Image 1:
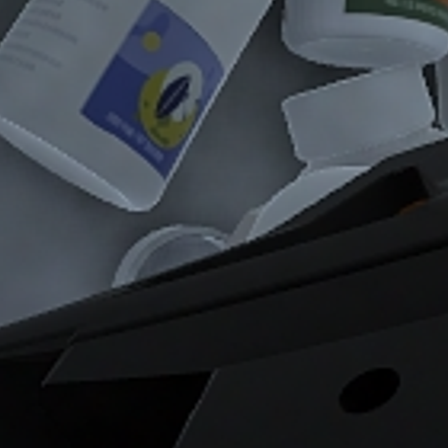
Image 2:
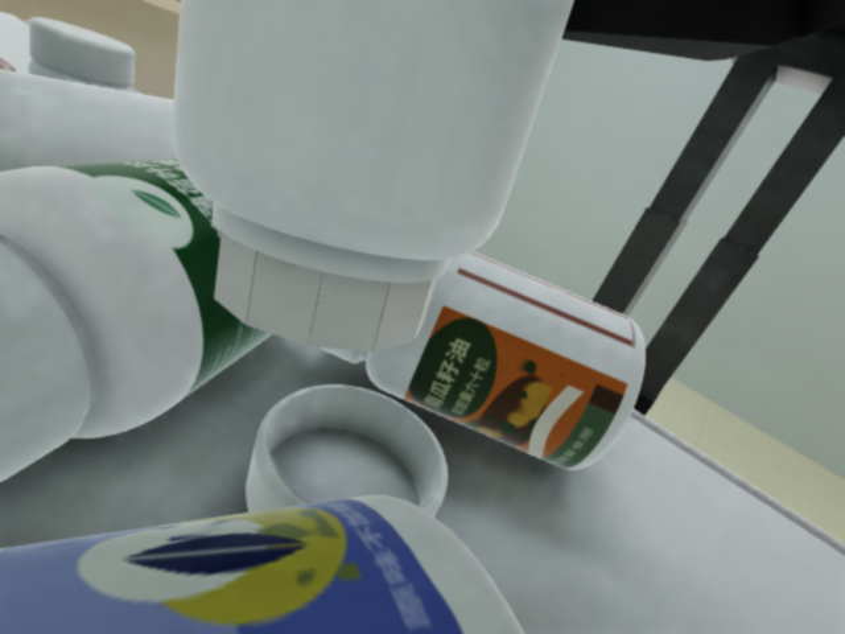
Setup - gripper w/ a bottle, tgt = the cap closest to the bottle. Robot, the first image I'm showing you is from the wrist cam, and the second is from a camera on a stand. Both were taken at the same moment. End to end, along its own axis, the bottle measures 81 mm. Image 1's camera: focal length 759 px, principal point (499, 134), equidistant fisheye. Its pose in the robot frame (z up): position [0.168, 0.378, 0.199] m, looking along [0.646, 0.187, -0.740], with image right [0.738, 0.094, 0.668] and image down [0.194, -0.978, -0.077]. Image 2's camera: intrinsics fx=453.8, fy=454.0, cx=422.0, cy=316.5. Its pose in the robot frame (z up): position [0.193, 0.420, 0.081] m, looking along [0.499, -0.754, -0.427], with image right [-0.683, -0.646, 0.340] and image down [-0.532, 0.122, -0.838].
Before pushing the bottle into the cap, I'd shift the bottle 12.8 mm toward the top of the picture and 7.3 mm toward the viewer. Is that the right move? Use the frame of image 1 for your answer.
No. That move goes the wrong way. Tilt the bottle's tail end 7° toward the viewer, pivoting on its leading end. Shift the bottle 12.8 mm toward the bottom of the picture and 7.3 mm toward the viewer. Then slide it straight in.
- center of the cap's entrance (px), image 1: (198, 305)
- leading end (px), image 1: (286, 273)
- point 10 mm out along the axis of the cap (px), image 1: (212, 311)
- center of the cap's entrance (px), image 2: (359, 444)
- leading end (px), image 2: (324, 300)
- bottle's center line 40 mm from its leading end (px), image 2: (380, 31)
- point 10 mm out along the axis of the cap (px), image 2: (373, 407)
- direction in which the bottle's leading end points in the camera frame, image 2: [-0.26, 0.90, 0.35]
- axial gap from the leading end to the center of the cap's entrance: 30.2 mm
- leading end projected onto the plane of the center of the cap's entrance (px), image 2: (286, 433)
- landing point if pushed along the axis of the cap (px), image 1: (236, 264)
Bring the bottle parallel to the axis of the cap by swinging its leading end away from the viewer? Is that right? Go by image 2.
yes
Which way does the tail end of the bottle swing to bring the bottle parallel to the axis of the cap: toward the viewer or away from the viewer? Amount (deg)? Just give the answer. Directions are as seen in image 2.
toward, 5°
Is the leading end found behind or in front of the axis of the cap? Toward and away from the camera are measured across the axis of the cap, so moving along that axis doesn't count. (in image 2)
in front
